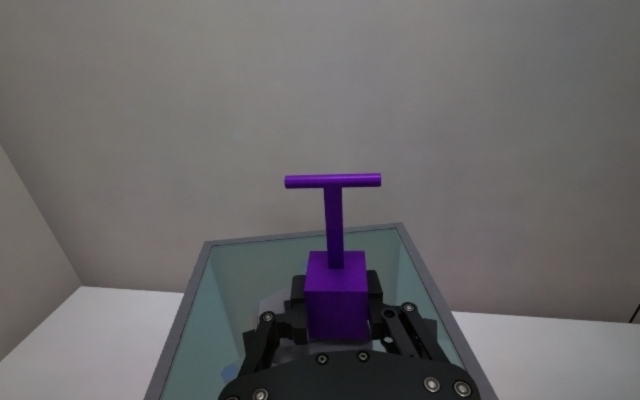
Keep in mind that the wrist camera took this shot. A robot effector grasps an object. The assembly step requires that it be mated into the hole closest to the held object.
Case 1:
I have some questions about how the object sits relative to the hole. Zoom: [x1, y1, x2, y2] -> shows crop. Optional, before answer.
[190, 110, 480, 400]
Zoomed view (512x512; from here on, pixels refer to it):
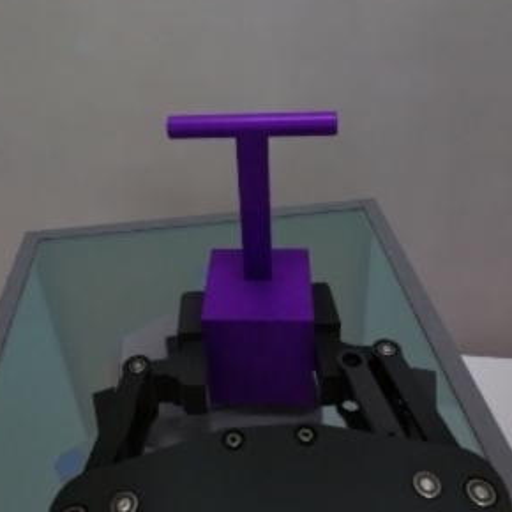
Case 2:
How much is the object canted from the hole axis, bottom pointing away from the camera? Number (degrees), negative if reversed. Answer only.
-1
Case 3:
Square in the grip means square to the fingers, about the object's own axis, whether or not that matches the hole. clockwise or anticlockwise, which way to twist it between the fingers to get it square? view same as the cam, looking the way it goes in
anticlockwise
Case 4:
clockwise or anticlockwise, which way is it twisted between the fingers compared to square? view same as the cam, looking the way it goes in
clockwise
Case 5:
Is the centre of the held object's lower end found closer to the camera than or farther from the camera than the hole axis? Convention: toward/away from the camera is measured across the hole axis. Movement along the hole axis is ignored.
closer
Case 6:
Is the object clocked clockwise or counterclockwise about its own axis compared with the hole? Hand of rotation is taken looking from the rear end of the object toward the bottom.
clockwise
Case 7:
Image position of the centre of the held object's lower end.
x=262, y=363
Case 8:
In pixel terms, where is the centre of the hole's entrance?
x=214, y=368
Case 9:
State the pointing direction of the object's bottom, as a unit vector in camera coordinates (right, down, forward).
[0.06, 0.87, 0.49]
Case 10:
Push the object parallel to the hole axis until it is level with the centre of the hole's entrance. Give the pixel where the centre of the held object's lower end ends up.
x=262, y=373
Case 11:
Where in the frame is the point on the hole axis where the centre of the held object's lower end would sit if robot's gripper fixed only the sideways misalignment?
x=213, y=358
